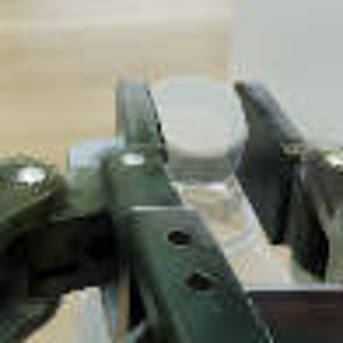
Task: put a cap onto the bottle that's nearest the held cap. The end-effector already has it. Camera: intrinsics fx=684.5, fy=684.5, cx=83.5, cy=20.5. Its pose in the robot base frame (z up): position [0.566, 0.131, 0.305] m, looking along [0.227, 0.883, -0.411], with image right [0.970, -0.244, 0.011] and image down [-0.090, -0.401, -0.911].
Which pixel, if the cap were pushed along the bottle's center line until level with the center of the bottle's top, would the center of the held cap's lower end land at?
(186, 180)
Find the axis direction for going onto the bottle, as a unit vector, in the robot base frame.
[0.00, 0.00, -1.00]
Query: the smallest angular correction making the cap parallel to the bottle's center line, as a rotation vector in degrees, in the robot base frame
[-16, 3, 0]
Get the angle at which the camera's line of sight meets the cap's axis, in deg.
40 degrees
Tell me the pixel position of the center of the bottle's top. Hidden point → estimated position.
(204, 176)
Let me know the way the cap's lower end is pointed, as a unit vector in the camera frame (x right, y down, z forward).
[-0.03, 0.76, 0.65]
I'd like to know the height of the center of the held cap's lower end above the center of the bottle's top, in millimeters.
11 mm
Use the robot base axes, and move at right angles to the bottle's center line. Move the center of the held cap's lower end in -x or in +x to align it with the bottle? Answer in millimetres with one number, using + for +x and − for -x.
+5
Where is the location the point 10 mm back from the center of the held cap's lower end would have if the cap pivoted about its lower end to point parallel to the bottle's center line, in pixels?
(193, 106)
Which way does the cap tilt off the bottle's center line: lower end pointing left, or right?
Left
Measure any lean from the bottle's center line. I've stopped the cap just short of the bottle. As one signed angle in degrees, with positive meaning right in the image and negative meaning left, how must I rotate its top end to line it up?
-4°
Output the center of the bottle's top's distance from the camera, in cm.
18.0 cm
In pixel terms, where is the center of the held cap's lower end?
(190, 142)
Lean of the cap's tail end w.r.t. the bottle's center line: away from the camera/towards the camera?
Towards
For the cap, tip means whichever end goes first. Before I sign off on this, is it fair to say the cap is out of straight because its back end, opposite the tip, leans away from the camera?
No
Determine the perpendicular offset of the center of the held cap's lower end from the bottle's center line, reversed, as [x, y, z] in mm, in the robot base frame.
[4.9, 0.5, 0.0]
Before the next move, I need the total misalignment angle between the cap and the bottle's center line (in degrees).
17 degrees
